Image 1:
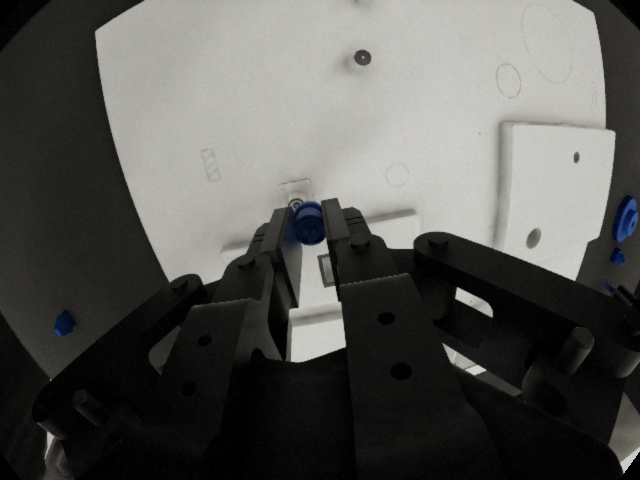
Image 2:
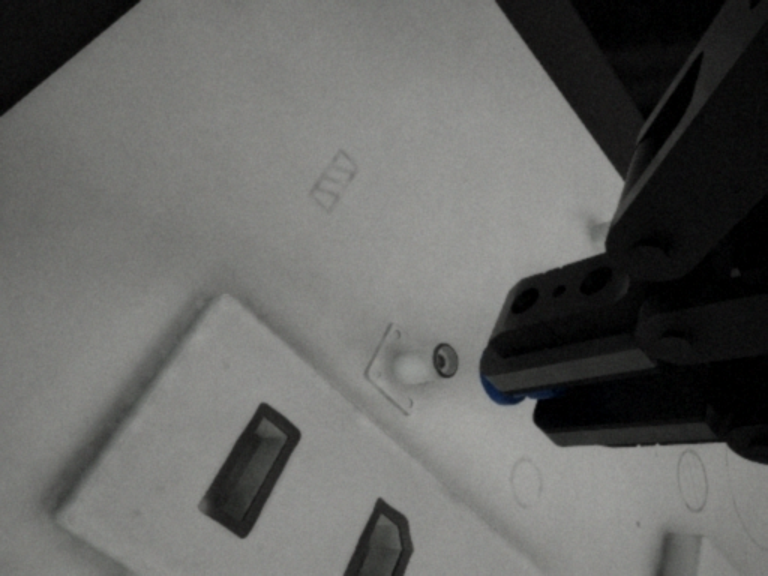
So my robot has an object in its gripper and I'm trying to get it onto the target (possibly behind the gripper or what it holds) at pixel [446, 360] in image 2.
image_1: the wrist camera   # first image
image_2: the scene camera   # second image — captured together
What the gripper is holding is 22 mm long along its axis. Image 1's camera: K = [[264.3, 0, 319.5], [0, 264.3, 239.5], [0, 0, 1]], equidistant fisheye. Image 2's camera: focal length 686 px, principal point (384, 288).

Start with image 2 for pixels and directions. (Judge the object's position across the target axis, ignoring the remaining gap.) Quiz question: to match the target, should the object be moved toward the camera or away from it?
Toward it

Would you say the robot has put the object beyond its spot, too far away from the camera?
Yes

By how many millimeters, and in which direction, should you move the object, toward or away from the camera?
3.4 mm toward the camera

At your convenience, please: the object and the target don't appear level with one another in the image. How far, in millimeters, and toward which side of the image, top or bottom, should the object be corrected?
Toward the top, 5.1 mm

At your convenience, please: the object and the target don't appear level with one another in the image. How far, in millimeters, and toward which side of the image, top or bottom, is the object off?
Toward the bottom, 5.1 mm

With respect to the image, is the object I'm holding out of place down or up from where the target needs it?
down
